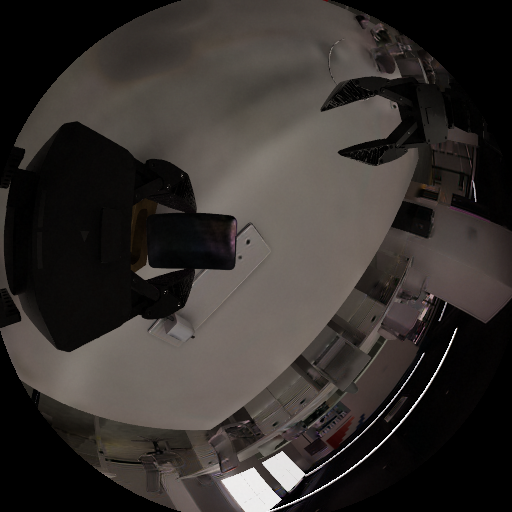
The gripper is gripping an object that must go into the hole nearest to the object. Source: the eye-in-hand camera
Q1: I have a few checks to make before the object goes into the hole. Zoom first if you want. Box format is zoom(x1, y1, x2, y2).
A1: zoom(110, 160, 280, 330)
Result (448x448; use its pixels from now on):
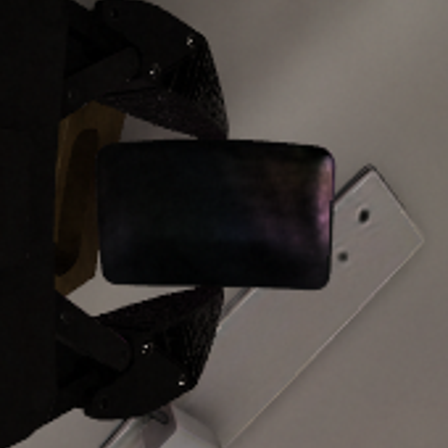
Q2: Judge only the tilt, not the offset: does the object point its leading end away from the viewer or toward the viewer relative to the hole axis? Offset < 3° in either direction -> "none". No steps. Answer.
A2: none
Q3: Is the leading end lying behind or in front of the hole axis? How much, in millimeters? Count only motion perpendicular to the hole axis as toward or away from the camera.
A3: Can't tell exactly from this view: somewhere between 10 mm in front and 2 mm behind. I'd look again from closer, or from another side.
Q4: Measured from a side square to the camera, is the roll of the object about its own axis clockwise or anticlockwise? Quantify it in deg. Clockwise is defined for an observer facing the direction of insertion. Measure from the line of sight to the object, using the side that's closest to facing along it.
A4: anticlockwise, 10.1°
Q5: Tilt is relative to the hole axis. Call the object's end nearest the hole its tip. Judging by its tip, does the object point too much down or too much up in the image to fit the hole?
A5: down
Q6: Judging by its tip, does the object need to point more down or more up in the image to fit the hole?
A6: up
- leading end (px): (99, 211)
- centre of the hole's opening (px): (75, 202)
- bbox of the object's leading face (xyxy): [92, 150, 107, 271]
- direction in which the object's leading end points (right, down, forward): [-0.99, -0.03, -0.17]
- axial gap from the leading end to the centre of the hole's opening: 13 mm
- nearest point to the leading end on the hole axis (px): (99, 210)
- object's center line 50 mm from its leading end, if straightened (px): (201, 242)
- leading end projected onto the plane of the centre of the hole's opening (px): (74, 204)
